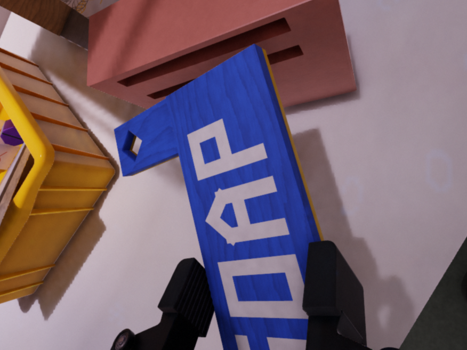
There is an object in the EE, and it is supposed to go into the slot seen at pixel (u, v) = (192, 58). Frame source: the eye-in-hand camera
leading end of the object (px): [175, 95]
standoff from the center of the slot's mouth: 16.9 mm
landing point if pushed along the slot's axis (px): [174, 59]

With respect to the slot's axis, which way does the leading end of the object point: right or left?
left

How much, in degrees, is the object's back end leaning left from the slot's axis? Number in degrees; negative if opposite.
-10

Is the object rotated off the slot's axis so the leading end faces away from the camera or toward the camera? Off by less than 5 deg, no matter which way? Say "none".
none

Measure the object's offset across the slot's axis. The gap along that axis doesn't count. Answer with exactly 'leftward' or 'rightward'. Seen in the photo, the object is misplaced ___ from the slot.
leftward

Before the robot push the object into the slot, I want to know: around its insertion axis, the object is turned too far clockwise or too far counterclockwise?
Too far counterclockwise

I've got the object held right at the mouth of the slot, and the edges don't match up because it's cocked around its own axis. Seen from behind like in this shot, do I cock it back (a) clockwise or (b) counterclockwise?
a
